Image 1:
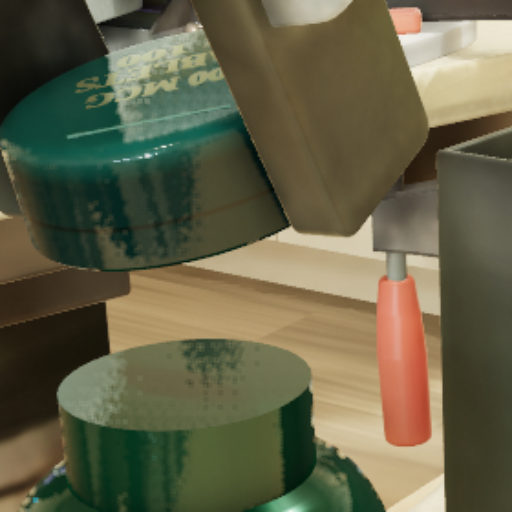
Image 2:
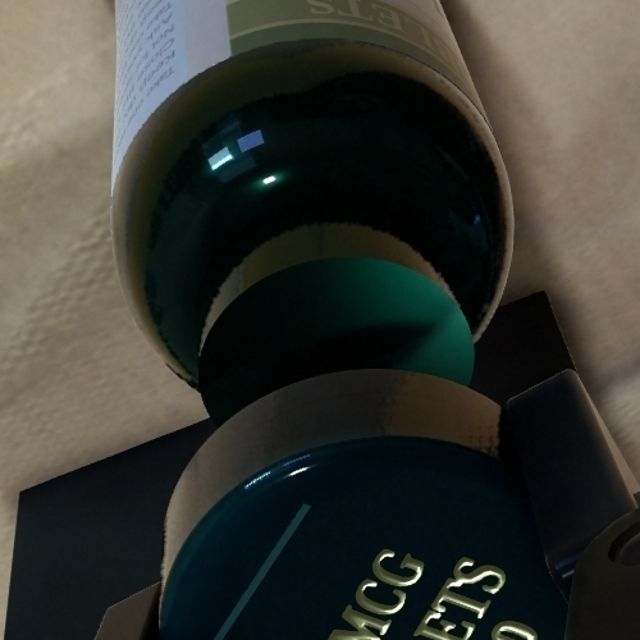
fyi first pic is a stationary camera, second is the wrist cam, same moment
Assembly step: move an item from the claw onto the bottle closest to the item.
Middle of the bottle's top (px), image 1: (185, 381)
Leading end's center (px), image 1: (198, 193)
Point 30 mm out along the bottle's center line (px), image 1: (166, 140)
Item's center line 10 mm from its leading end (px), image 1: (175, 116)
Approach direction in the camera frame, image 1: [0.01, 0.94, 0.33]
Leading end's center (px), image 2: (365, 548)
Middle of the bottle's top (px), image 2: (336, 371)
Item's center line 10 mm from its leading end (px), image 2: (376, 609)
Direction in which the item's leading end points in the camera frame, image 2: [-0.03, -0.41, 0.91]
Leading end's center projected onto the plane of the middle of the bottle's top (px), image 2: (339, 396)
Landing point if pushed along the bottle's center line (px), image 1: (212, 374)

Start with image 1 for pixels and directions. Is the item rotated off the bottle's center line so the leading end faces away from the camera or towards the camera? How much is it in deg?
6 degrees away

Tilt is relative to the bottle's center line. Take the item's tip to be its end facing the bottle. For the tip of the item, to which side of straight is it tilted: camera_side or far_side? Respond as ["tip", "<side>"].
["tip", "far_side"]

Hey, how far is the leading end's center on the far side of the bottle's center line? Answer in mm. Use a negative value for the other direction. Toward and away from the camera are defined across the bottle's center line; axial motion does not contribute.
1.6

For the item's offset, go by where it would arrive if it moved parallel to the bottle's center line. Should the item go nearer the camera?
Yes

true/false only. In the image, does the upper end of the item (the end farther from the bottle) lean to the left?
true
